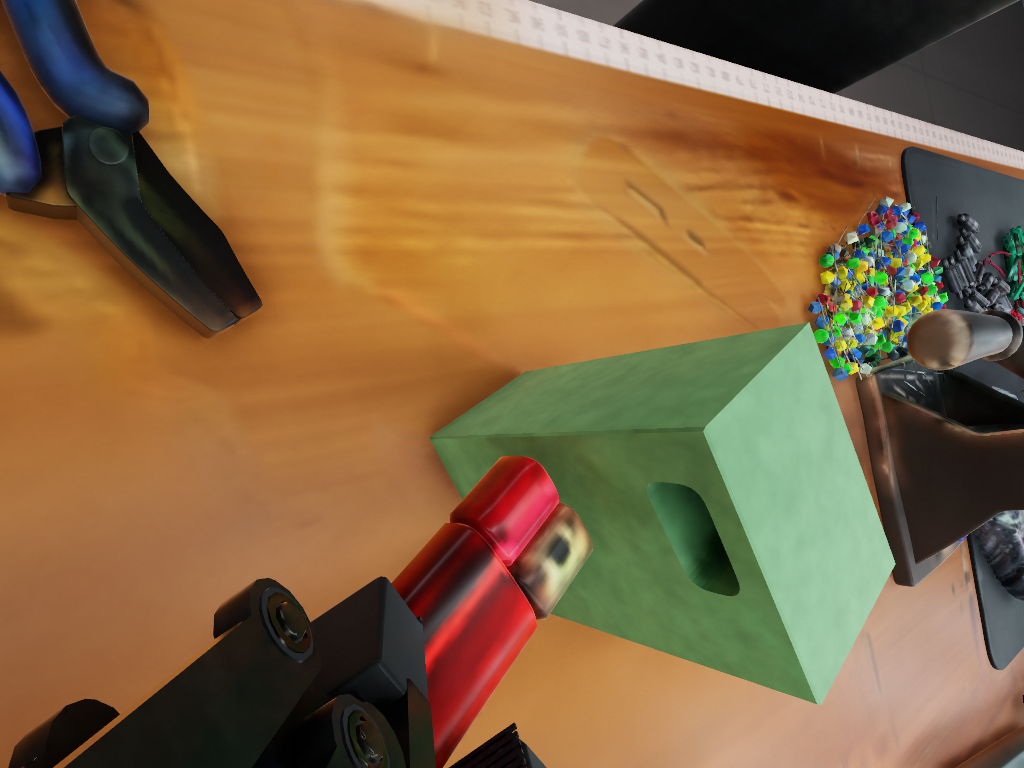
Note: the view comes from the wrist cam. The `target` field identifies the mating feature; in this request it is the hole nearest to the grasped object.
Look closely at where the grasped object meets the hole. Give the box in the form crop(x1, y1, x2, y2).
crop(330, 238, 860, 768)
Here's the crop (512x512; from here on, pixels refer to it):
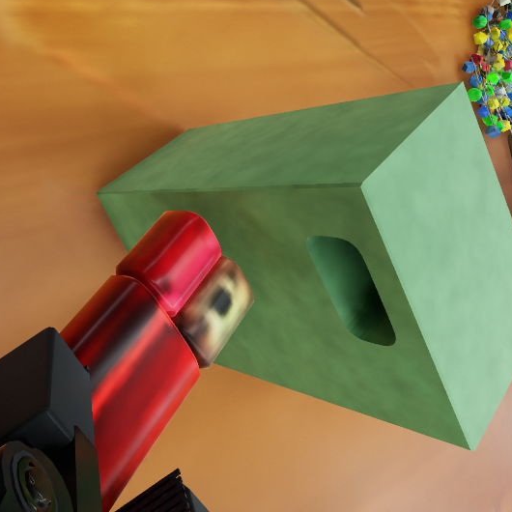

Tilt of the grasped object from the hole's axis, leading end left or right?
Left

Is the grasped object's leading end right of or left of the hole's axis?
Left
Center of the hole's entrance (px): (350, 291)
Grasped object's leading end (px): (214, 252)
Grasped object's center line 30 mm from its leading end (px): (101, 398)
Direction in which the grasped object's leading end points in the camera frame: [0.57, -0.57, 0.59]
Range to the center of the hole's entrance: 10.5 cm
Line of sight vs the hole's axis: 54°
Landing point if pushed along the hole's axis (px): (255, 215)
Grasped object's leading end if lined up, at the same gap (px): (312, 336)
